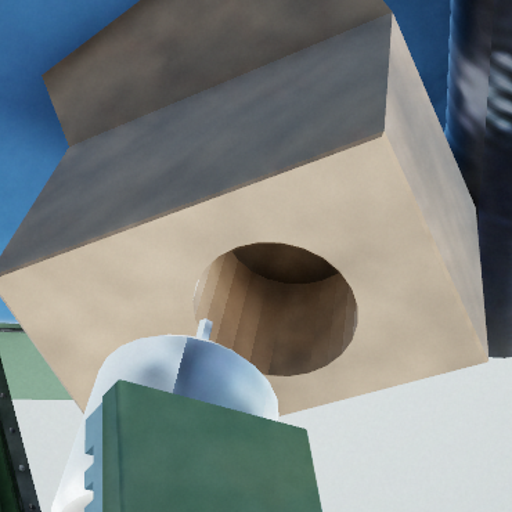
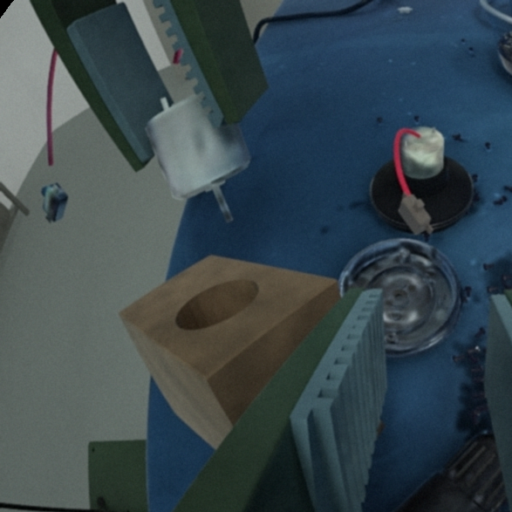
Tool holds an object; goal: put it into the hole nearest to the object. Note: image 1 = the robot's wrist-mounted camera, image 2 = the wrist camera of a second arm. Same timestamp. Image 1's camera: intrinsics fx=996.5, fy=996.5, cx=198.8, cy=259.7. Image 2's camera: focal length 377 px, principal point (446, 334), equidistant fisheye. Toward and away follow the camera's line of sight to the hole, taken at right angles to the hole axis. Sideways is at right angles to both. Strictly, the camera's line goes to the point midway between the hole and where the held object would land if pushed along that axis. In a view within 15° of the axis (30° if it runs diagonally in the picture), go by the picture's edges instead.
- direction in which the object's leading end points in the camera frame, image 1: [0.18, -0.66, 0.73]
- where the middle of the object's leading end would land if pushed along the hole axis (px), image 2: (247, 279)
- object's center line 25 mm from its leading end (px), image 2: (197, 141)
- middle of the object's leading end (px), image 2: (230, 220)
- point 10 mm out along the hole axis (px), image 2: (204, 271)
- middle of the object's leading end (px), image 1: (206, 323)
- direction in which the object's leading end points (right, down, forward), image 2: [0.17, 0.75, 0.64]
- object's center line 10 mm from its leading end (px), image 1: (192, 376)
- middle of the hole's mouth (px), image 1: (274, 312)
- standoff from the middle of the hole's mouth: 19.0 mm
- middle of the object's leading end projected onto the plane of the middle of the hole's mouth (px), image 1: (227, 250)
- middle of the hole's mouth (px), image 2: (216, 302)
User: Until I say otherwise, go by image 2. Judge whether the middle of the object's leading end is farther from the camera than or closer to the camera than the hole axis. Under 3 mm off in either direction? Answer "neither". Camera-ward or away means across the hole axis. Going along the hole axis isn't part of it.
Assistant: farther
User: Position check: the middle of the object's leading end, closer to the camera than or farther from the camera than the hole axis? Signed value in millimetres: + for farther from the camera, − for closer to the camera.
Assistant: 7.4
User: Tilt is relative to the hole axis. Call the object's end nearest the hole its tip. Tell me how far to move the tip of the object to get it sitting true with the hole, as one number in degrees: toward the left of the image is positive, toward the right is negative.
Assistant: 8°
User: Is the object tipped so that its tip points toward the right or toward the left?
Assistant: Its tip points toward the right.
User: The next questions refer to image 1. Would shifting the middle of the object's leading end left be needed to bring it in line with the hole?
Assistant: no
